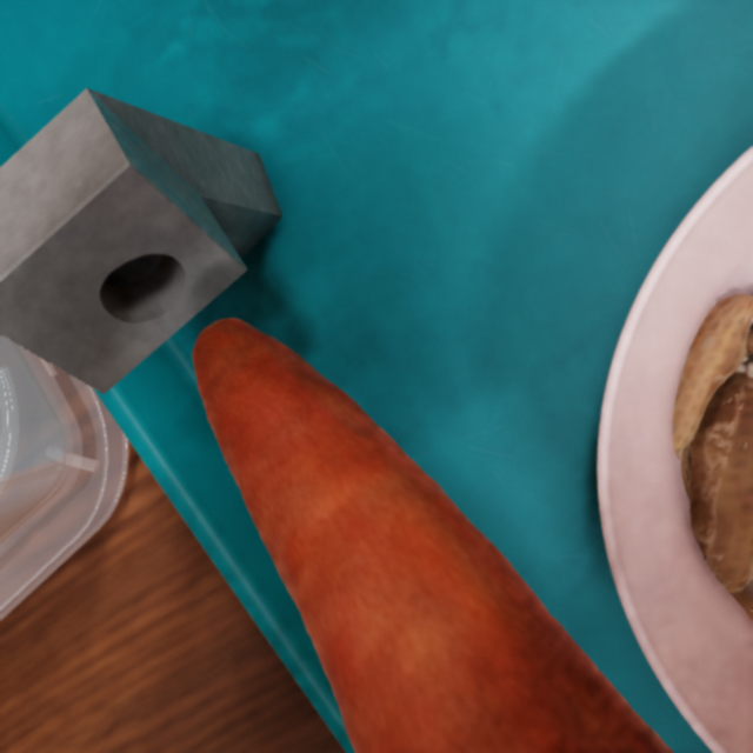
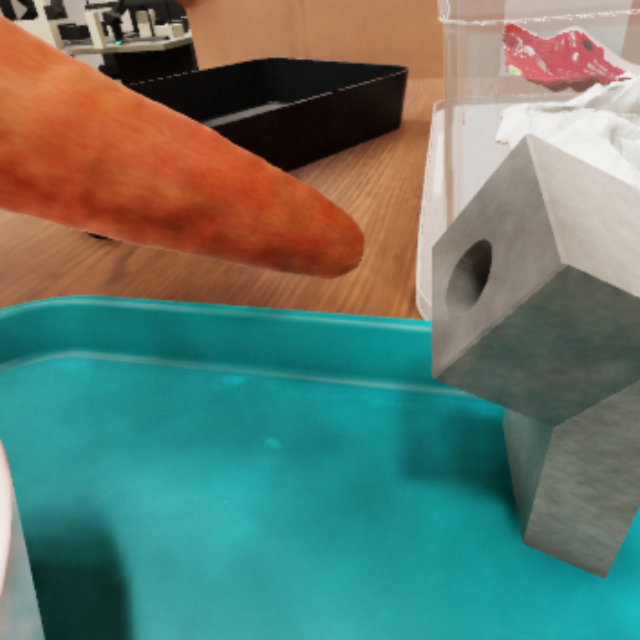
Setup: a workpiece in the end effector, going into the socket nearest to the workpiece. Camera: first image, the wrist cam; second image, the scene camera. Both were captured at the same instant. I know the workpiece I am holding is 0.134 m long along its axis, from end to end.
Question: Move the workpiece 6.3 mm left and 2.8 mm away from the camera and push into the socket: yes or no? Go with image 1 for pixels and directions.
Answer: No. Tilt the workpiece's back end 2° left and 4° away from the camera, pivoting on its leading end. Then make that move, and push it straight in.
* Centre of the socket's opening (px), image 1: (144, 288)
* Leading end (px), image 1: (215, 332)
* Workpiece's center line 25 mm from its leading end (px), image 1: (286, 443)
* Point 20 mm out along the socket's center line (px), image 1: (185, 369)
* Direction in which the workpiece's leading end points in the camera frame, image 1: [-0.48, -0.59, 0.66]
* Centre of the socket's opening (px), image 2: (468, 277)
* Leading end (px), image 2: (362, 258)
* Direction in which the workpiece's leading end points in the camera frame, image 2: [0.90, 0.37, 0.23]
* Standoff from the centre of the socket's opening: 18.9 mm
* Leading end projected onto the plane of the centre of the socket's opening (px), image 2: (472, 306)
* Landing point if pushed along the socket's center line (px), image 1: (174, 258)
